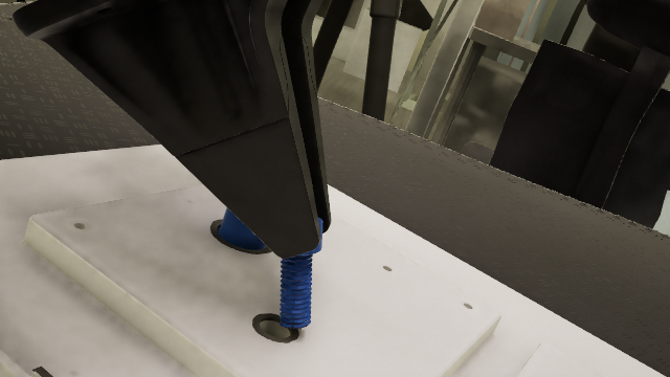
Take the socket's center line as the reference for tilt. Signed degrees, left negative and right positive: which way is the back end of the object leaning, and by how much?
-19.1°
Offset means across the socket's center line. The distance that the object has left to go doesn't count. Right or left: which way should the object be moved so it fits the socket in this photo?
left
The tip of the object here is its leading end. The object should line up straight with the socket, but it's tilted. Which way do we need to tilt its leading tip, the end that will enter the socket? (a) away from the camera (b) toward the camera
a
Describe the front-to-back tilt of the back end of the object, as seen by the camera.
Leaning away from the camera
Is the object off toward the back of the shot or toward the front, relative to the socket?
Toward the back
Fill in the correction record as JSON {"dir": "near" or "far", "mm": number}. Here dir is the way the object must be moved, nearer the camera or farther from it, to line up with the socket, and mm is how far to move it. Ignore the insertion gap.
{"dir": "near", "mm": 1.1}
